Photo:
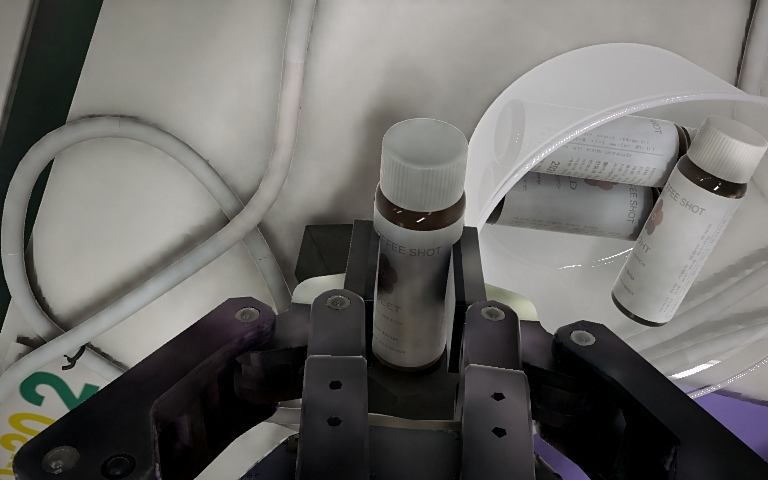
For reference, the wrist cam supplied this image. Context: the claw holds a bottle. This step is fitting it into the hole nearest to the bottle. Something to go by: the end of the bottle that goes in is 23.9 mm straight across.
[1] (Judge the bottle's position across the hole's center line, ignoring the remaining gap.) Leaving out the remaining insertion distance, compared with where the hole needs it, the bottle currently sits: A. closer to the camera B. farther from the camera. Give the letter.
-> A
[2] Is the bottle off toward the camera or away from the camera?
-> toward the camera
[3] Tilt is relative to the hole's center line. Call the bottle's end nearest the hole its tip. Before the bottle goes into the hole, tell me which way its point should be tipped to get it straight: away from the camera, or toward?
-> Toward
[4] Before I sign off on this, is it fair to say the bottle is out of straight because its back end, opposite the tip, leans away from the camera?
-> No
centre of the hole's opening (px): [405, 343]
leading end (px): [407, 343]
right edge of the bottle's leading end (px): [443, 353]
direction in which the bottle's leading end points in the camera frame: [-0.04, 0.73, 0.69]
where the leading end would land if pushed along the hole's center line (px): [403, 352]
